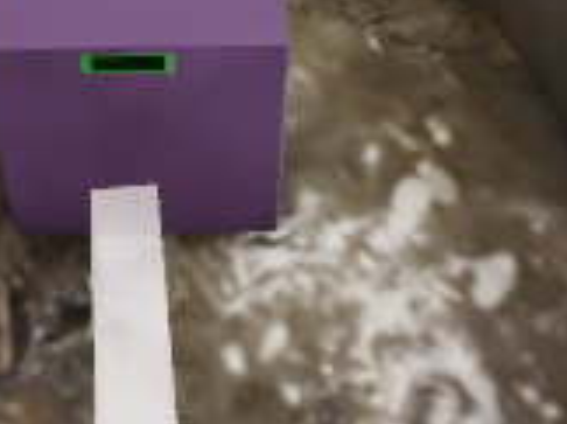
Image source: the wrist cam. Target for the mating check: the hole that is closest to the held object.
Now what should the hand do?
Swing the held object's tail end 4° left and 9° to the far side, pivoting on its leading end. Move the held object 0.8 mm left and 19.7 mm to the near side. Then slide it straight in.
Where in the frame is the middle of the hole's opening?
x=127, y=63
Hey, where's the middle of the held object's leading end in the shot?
x=124, y=191
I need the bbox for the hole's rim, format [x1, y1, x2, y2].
[89, 55, 165, 71]
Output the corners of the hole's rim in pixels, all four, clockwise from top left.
x=89, y=57, x=165, y=55, x=165, y=70, x=91, y=71
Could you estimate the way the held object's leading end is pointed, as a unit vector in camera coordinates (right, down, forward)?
[-0.04, -0.67, 0.74]
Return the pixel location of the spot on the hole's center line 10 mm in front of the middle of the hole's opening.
x=126, y=95
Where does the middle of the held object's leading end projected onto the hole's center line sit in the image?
x=123, y=135
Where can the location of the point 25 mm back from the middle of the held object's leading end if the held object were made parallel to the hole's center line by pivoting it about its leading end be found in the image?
x=119, y=281
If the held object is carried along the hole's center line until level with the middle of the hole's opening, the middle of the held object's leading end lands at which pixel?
x=128, y=120
